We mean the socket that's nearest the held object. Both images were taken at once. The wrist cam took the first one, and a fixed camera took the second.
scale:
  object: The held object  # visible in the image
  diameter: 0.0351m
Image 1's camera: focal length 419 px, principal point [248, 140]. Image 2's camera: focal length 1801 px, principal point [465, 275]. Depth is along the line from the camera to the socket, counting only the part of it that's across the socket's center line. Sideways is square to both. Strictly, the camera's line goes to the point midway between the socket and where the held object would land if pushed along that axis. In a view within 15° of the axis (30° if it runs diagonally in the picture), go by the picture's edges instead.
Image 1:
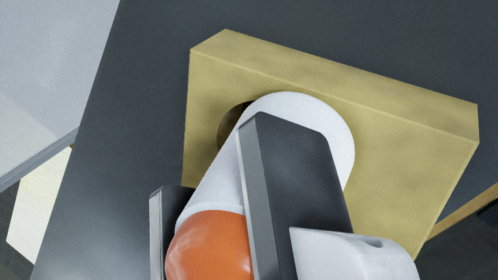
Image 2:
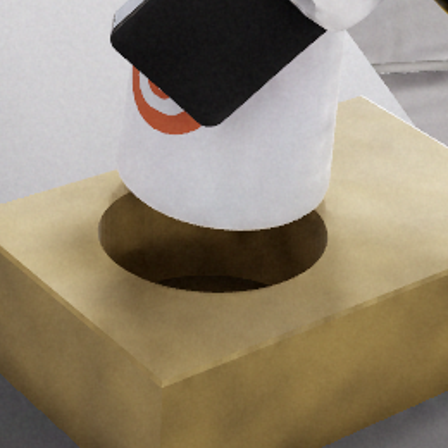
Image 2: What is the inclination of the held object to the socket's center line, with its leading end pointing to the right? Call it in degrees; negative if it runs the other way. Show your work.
Leading end at [221, 180]
10 mm back along its center line: [228, 127]
If it were straight, that would be at [223, 126]
The difference has a component of 5.4 px to the right
At about 6.2 px/mm, that's 5.4 / 6.2 = 0.9 mm
Its rear end leans asin(0.9 / 10) = 5° that way, so its leading end points to the left
Answer: -5
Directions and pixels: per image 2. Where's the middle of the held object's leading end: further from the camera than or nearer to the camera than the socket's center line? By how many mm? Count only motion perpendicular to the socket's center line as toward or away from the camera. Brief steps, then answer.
Image 2: leading end at [221, 180], socket at [213, 231]
Image 1: leading end at [295, 141], socket at [267, 153]
Let g be the gap along the axis, d the offset away from image 2's camera, and s the offset to the right in image 2
s ≈ 1.0 mm
In image 2 it looks 8.4 mm out along the axis: 0.86 g + 0.51 d = 8.4
In image 1 it looks -7.7 mm out along the axis: 0.62 g - 0.75 d + 0.23 s = -7.7
Solving: g = 2.3 mm, d = 12.5 mm
Answer: 12.5 mm further
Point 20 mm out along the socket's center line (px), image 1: [241, 188]
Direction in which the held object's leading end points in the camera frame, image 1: [0.35, -0.54, 0.76]
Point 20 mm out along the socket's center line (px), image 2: [217, 120]
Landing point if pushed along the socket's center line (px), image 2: [221, 193]
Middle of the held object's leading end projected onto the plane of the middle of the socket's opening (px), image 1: [298, 138]
